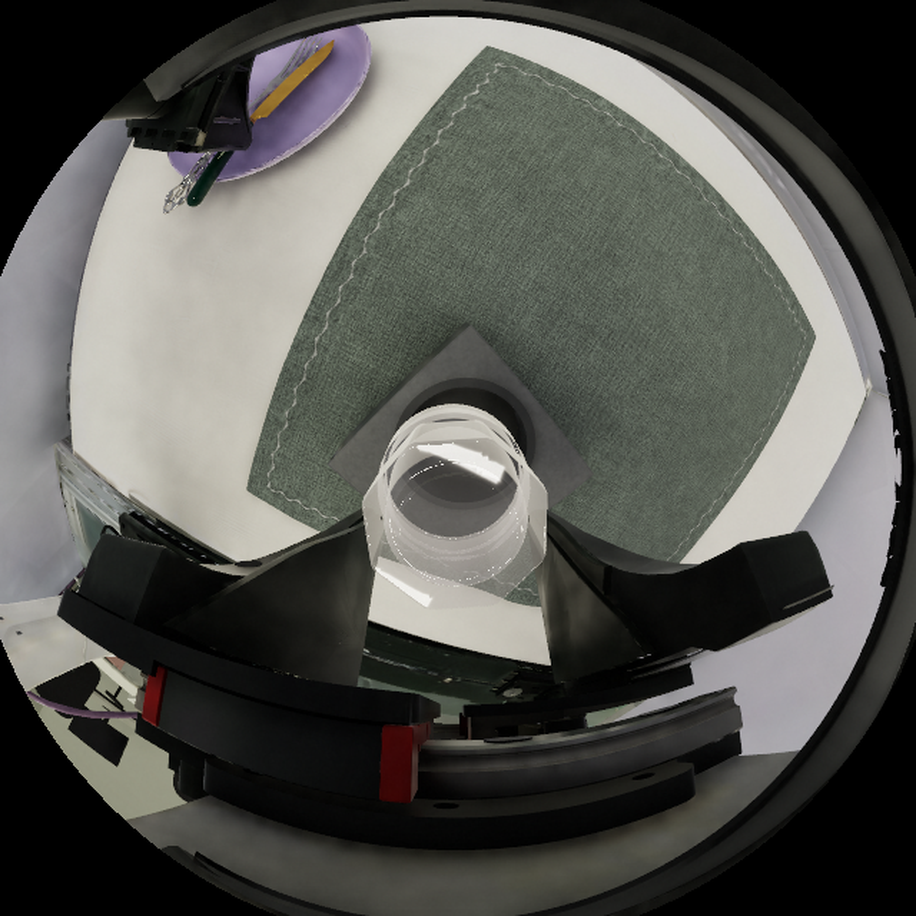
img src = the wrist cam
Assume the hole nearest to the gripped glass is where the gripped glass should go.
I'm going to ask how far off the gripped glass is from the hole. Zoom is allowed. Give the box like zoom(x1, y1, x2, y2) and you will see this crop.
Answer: zoom(210, 260, 630, 680)
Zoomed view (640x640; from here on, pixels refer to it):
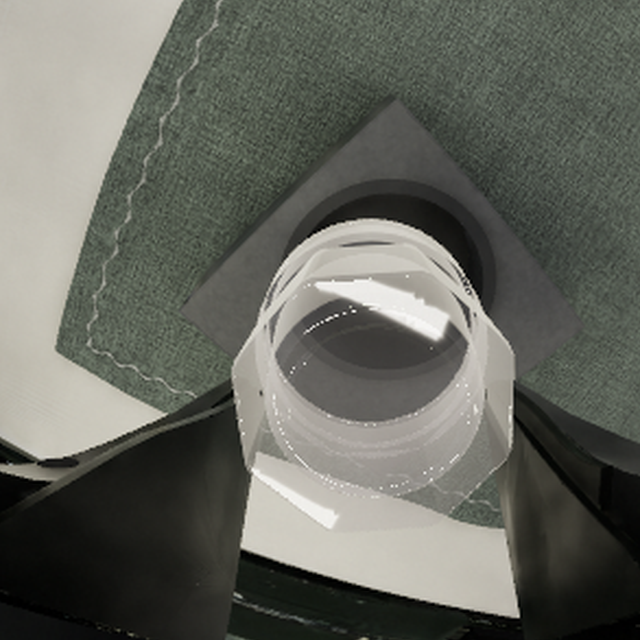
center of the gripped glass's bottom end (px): (370, 327)
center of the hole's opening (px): (389, 287)
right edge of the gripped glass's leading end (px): (475, 315)
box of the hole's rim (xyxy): [292, 193, 482, 369]
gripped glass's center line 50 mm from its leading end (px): (372, 364)
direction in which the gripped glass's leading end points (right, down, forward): [-0.03, -0.17, 0.99]
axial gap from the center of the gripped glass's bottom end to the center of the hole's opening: 30 mm
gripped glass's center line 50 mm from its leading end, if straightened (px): (375, 402)
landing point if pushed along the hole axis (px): (368, 296)

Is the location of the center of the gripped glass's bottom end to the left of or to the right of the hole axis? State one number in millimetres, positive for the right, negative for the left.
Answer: -9

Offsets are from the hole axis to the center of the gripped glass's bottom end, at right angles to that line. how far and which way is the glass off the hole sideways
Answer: 9 mm left

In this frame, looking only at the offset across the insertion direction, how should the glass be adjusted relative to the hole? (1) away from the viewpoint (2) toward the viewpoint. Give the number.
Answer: 2

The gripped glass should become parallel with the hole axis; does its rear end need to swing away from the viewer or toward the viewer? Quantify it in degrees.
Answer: away, 15 deg

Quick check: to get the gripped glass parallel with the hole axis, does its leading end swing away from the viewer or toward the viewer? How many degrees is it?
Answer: toward, 15 deg
